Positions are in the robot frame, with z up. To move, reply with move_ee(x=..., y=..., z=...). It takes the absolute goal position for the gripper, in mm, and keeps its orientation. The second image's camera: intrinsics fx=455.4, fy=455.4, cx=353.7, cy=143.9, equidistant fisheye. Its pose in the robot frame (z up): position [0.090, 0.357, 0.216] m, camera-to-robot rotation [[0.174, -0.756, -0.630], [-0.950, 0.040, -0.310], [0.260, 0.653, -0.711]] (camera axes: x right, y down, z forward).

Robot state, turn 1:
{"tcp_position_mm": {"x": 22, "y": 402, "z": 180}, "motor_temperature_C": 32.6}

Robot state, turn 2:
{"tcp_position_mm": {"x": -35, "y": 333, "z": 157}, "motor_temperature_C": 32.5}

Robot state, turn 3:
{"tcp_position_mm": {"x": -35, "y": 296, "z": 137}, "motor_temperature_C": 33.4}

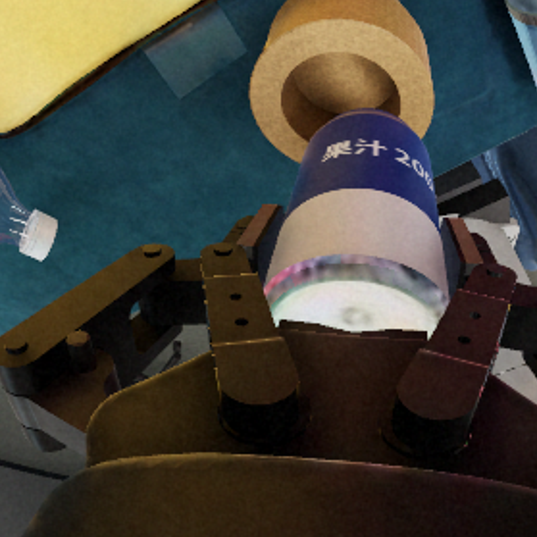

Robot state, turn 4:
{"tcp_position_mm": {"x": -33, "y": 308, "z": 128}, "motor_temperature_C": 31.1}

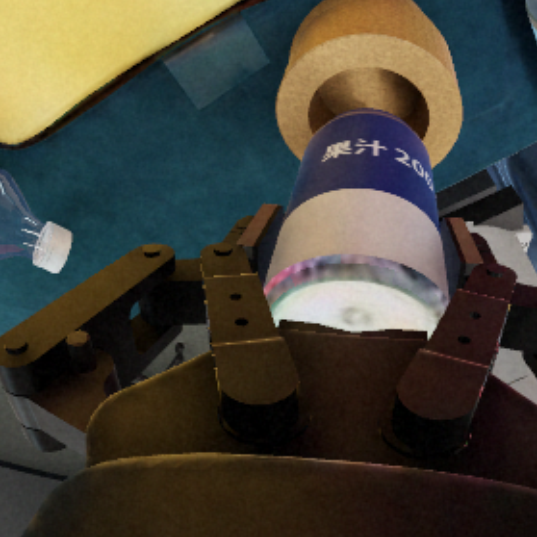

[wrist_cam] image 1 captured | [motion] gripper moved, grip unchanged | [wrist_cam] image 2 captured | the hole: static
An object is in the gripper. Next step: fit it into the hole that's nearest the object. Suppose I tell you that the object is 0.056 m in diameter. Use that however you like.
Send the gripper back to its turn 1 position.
move_ee(x=22, y=402, z=180)
